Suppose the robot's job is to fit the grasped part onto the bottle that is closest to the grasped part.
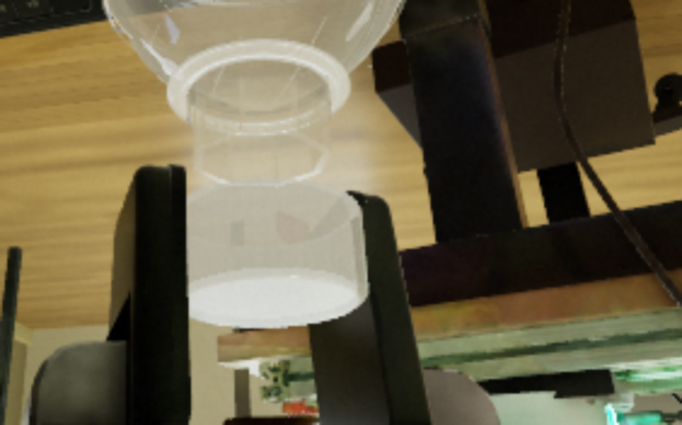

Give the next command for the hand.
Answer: Move the grasped part 6.7 mm away from the camera. Then push it straight on.
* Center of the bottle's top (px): [260, 160]
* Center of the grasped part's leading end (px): [264, 218]
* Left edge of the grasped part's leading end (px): [169, 222]
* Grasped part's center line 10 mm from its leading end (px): [267, 281]
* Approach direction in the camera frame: [-0.01, -0.91, 0.42]
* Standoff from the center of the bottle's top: 12.8 mm
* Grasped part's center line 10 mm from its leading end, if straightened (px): [267, 282]
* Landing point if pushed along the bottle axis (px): [261, 143]
